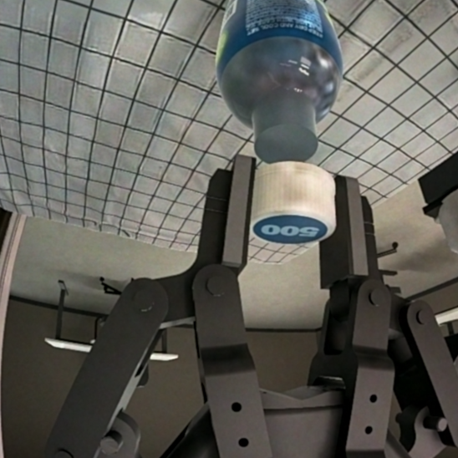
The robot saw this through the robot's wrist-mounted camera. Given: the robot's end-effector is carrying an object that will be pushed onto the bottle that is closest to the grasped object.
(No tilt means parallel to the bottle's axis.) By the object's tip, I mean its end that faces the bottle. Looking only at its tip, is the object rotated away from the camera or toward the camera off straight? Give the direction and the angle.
Toward the camera, 3.2°
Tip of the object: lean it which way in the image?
Left
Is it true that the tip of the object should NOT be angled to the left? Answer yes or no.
no
